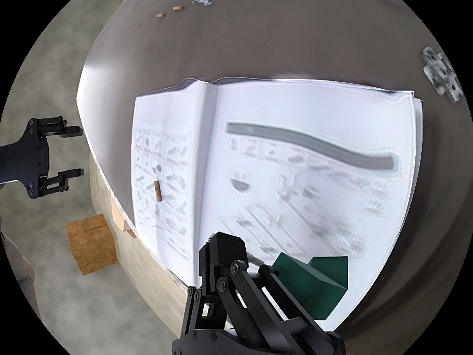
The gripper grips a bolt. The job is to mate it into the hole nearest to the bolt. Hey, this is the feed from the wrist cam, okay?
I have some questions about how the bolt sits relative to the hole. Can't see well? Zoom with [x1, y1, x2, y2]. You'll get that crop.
[210, 220, 310, 320]
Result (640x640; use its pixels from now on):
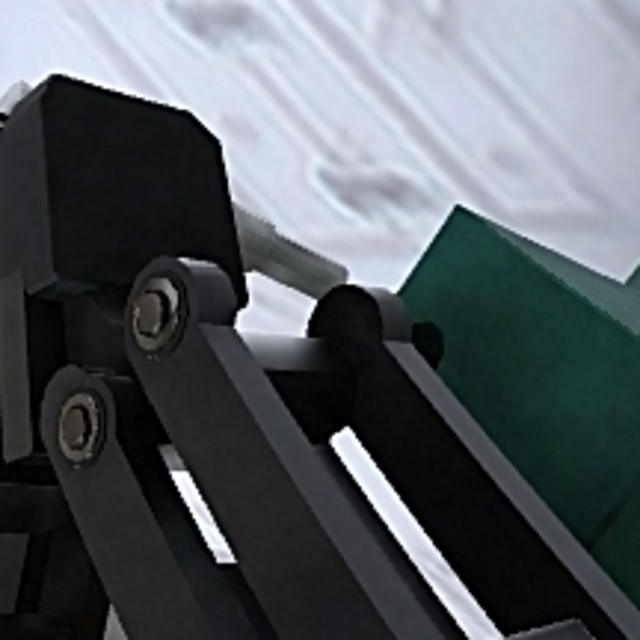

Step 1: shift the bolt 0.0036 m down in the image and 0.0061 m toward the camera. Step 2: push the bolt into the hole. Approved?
Yes. It's already straight, so go ahead.

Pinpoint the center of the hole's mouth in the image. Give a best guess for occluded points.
(415, 356)

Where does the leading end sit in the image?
(334, 284)

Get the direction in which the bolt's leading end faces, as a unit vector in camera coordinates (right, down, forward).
[0.81, 0.57, 0.18]

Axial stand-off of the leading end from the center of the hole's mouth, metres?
0.0086 m

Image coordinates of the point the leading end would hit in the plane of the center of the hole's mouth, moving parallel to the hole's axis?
(395, 310)

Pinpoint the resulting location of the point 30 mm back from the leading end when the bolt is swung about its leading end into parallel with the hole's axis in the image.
(78, 160)

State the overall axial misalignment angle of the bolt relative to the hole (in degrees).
2°
